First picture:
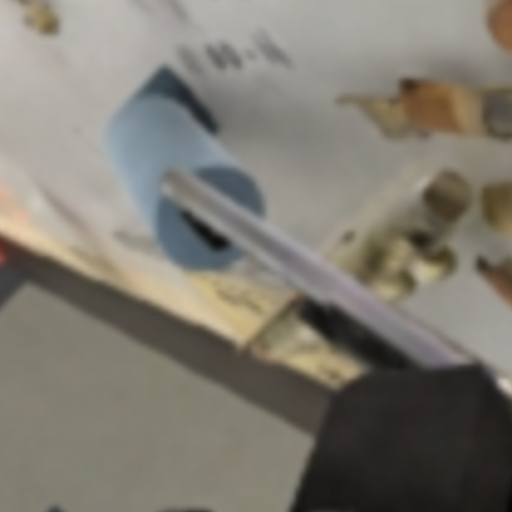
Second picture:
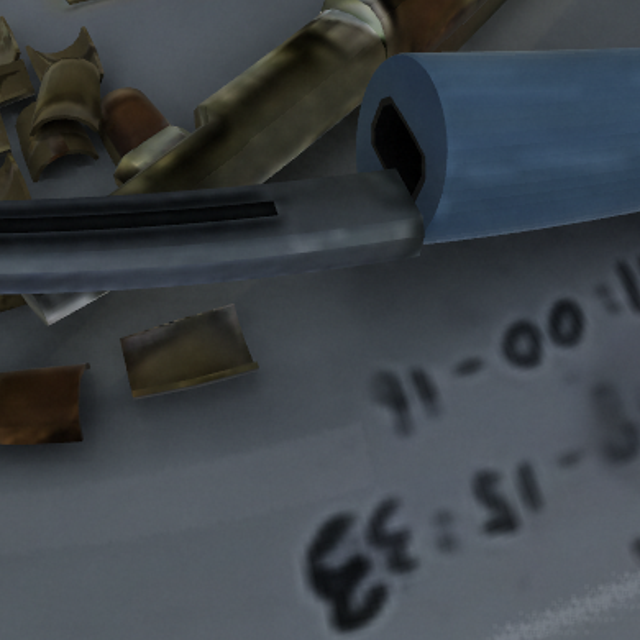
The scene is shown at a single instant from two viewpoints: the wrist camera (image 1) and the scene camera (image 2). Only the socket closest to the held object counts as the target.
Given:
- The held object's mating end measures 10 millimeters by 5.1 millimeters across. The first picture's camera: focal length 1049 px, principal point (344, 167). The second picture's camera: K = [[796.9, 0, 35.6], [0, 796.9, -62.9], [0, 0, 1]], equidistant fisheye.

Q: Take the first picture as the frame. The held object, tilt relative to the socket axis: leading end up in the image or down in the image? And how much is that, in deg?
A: down, 2°
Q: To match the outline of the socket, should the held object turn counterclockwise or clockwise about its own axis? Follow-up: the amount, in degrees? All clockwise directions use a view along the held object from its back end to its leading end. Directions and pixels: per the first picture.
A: clockwise, 8°
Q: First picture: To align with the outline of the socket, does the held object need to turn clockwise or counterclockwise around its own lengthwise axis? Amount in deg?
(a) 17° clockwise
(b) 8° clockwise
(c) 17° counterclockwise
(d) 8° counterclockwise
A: b
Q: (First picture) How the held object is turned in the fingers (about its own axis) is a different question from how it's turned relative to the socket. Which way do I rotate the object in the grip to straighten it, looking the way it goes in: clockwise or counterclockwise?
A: clockwise
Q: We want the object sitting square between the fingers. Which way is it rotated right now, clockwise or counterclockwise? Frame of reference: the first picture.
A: Right now it's rotated counterclockwise, by 6°.
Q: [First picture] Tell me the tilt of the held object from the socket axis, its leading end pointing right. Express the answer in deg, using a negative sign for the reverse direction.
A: -8
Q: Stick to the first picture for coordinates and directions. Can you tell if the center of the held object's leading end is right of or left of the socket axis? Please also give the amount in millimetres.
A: left, 5.1 mm
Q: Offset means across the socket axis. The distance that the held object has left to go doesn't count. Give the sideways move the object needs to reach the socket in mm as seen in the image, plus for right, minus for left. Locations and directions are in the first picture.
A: +5.1 mm
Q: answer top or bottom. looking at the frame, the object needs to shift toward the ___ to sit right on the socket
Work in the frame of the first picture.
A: bottom
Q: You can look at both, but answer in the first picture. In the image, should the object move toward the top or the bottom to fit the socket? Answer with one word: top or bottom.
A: bottom
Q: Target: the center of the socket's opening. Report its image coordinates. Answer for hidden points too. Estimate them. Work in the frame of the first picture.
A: (211, 220)
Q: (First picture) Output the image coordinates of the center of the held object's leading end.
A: (184, 190)
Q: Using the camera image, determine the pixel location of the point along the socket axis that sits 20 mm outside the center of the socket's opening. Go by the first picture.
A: (244, 263)
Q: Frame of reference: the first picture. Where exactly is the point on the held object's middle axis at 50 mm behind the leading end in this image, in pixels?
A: (330, 290)
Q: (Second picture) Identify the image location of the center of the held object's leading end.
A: (404, 211)
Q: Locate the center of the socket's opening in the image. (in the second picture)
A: (397, 149)
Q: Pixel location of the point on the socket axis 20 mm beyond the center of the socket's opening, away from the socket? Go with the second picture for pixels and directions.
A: (216, 156)
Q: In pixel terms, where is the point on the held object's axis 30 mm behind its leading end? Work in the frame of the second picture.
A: (90, 243)
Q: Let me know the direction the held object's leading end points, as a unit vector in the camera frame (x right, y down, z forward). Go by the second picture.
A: [1.00, -0.06, -0.06]
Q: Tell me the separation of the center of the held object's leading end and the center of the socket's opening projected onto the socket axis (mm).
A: 2.7 mm
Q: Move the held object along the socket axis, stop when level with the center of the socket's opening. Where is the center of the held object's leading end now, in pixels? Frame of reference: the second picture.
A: (428, 209)
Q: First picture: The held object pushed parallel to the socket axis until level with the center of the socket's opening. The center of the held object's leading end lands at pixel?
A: (181, 185)
